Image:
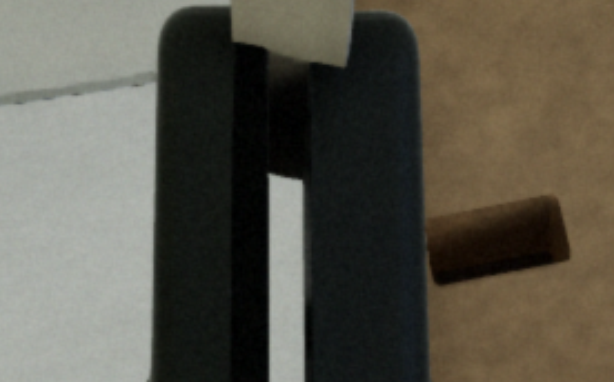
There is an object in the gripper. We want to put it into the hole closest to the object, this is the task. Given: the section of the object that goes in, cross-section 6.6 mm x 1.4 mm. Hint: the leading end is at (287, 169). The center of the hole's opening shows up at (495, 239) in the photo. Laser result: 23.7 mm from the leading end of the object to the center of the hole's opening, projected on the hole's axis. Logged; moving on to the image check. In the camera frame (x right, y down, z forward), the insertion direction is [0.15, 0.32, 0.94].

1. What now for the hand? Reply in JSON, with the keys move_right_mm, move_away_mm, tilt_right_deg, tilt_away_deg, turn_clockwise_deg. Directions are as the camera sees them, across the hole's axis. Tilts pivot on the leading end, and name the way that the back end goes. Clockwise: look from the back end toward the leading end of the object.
{"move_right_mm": 14.1, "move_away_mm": 0.4, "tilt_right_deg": -6, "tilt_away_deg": 1, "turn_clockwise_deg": -22}
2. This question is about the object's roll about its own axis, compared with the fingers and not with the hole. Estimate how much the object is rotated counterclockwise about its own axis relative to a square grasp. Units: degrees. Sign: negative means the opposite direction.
-12
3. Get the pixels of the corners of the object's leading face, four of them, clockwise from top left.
(249, 152), (330, 168), (326, 186), (245, 170)
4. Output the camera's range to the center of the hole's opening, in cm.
14.8 cm
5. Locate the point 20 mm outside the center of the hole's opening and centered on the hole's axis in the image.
(495, 151)
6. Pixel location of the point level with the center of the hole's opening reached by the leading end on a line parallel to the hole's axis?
(319, 270)
